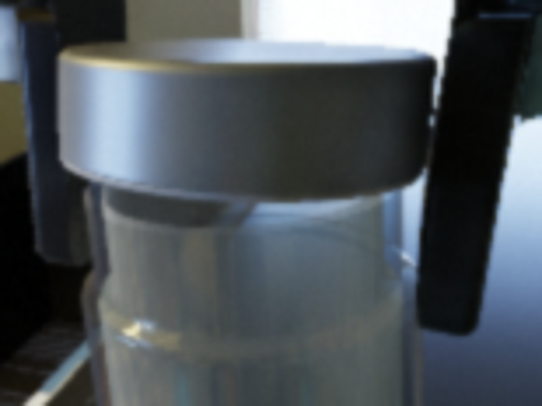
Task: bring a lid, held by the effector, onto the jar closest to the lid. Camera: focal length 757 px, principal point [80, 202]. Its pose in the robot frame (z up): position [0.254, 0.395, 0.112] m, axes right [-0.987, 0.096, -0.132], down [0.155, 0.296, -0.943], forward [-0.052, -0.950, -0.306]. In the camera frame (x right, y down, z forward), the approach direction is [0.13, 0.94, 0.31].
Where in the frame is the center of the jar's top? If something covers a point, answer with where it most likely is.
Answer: [241, 264]
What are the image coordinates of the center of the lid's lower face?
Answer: [234, 158]
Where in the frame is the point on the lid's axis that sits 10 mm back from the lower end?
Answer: [238, 79]
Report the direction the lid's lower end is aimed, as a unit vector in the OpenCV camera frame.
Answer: [0.00, 0.97, 0.26]
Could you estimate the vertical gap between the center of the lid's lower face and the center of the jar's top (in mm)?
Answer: 14.6 mm
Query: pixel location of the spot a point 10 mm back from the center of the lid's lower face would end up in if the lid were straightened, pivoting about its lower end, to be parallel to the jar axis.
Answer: [228, 80]
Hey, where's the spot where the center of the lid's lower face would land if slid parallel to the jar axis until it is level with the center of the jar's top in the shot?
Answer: [241, 263]
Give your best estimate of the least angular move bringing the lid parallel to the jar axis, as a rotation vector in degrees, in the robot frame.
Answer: [-2, 8, 0]
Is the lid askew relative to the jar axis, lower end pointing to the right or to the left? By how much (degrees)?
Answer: Left, 7°
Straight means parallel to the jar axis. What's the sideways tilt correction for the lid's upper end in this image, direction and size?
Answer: Left, 7°
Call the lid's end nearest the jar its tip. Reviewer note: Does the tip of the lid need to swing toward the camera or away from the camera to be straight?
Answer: The tip needs to swing 4° away from the camera.
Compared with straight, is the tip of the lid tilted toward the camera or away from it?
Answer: The tip is tilted 4° toward the camera.
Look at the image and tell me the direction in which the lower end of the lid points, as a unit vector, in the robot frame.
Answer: [0.14, 0.04, -0.99]
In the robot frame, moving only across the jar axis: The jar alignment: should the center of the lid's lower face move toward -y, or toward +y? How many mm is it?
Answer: +y, 0.3 mm
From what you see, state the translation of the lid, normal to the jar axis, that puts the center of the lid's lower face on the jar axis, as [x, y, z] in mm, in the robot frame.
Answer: [0.1, 0.3, 0.0]
